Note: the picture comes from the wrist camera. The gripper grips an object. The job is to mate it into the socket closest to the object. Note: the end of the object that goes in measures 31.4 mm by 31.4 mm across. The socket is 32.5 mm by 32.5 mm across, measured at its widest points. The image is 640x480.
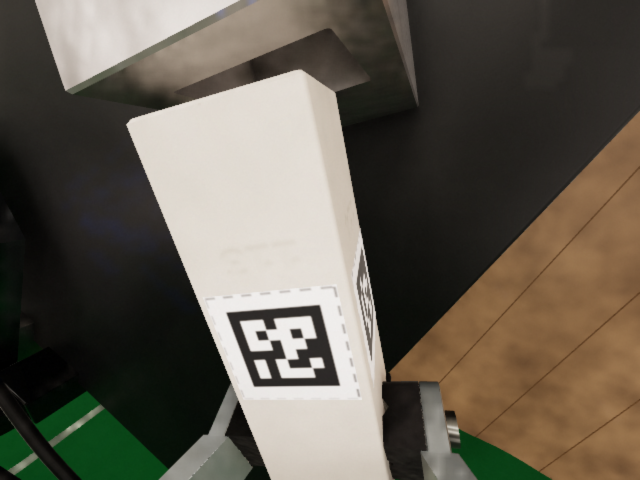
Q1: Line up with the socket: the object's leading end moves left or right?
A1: right
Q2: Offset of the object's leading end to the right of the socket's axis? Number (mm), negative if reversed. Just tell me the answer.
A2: -8.3
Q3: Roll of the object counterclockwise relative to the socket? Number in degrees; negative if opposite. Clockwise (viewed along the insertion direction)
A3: -9
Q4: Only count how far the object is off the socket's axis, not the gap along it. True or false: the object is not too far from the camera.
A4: True
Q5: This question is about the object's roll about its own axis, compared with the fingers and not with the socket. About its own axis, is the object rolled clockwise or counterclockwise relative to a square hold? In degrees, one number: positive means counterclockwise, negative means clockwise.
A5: -1
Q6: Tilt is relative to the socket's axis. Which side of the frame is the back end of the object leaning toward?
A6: Right
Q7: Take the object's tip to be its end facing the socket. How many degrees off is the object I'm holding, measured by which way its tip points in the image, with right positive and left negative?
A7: -2°
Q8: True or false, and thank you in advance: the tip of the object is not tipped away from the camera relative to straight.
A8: True
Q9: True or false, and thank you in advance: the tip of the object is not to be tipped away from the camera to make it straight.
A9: False
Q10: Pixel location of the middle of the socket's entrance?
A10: (284, 85)
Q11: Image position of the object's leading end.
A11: (247, 102)
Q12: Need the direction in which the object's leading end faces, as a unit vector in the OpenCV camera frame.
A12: [-0.21, -0.92, -0.33]
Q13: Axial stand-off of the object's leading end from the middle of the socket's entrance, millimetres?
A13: 3.9 mm
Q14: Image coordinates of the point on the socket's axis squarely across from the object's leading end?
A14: (288, 104)
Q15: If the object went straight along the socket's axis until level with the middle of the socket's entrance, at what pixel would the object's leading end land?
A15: (242, 81)
